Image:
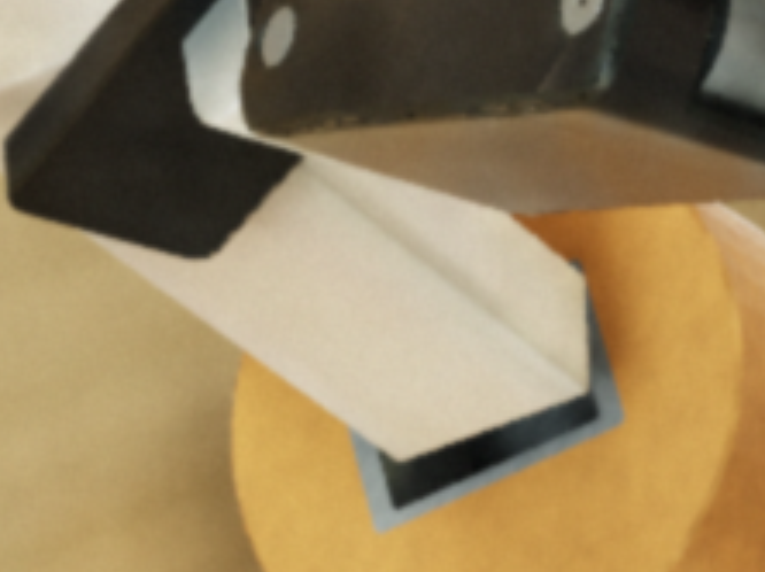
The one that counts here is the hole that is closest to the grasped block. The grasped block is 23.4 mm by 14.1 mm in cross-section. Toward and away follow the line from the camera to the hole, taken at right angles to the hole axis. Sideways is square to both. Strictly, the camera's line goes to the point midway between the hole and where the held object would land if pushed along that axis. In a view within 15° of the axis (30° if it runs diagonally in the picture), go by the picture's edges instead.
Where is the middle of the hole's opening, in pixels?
(477, 396)
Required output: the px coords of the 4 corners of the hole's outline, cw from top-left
(357, 376), (561, 280), (600, 417), (393, 512)
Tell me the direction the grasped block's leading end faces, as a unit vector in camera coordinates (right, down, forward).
[0.53, 0.41, 0.75]
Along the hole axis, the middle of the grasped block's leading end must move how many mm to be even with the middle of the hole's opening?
5.8 mm
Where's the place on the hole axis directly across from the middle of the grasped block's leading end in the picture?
(450, 383)
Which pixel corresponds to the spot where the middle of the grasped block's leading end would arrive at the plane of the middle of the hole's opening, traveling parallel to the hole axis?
(519, 384)
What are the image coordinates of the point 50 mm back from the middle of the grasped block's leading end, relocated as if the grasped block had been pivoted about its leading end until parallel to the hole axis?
(234, 241)
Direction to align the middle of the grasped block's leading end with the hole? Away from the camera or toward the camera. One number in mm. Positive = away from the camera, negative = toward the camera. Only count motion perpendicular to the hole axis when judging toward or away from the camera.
3.9
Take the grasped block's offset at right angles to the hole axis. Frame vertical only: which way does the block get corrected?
Toward the bottom
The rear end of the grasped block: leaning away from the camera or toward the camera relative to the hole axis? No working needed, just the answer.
Away
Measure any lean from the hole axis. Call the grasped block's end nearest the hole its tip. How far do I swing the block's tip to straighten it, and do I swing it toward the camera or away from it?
12°, away from the camera
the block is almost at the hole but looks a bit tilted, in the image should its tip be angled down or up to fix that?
its tip should be angled up.
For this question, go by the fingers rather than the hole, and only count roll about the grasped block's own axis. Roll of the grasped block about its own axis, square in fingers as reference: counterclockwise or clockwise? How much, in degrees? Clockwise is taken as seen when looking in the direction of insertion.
Clockwise, 6 deg
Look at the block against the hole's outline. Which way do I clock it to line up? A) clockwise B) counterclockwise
B
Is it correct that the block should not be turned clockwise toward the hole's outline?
Yes
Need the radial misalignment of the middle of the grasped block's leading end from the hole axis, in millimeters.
4.9 mm
